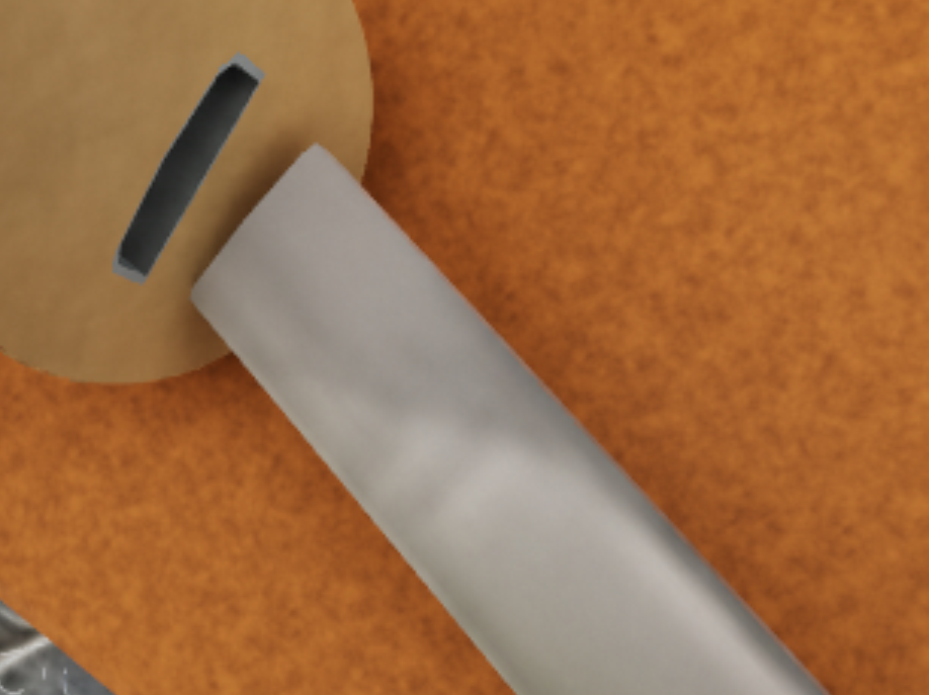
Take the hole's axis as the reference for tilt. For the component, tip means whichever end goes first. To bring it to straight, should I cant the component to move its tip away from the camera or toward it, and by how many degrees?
Tip away from the camera, 10°

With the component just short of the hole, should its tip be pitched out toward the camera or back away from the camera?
Back away from the camera

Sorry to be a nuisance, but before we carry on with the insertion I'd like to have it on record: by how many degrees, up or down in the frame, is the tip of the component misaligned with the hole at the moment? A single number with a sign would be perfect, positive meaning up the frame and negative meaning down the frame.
+12°

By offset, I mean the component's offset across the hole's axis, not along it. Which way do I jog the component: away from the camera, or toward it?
toward

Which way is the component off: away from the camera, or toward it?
away

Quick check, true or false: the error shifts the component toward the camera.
False
